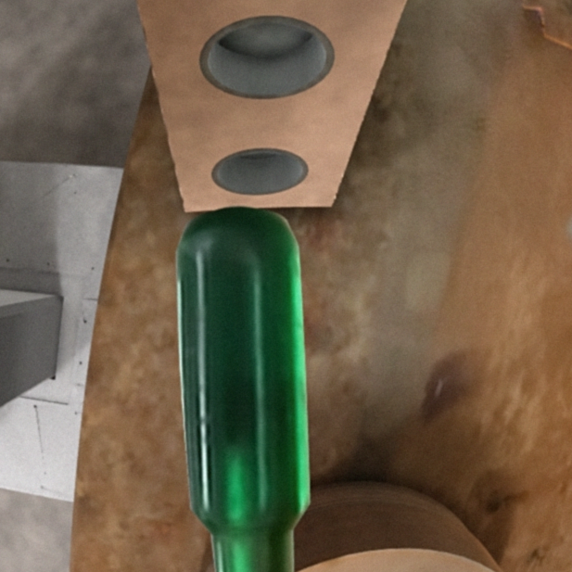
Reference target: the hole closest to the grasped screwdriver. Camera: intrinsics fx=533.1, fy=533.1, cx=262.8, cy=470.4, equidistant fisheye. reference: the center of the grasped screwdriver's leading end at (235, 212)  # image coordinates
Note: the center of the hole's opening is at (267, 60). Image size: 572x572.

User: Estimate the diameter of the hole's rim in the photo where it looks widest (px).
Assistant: 118
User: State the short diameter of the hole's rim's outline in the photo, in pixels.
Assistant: 73
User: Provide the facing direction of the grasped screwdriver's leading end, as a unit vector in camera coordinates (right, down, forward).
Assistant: [-0.05, -0.99, -0.12]
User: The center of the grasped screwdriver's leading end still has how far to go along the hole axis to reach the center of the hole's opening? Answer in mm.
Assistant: 35.2 mm
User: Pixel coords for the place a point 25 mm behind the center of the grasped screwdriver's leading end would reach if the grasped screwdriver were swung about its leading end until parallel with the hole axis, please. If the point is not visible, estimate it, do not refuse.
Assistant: (242, 333)
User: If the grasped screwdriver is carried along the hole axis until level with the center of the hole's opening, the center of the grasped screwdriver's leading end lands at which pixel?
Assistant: (229, 79)
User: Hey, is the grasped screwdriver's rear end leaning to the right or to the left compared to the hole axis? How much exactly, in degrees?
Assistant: 1° left
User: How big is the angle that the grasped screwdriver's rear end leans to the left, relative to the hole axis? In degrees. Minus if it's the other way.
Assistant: 1
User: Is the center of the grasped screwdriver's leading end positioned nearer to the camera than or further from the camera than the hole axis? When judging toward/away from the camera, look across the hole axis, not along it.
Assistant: further
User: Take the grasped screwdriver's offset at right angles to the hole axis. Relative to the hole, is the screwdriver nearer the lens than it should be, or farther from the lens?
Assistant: Farther
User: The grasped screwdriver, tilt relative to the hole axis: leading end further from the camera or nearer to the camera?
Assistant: nearer
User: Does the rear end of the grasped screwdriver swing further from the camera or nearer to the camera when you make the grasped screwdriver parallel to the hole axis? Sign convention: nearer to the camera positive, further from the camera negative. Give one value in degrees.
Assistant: 5
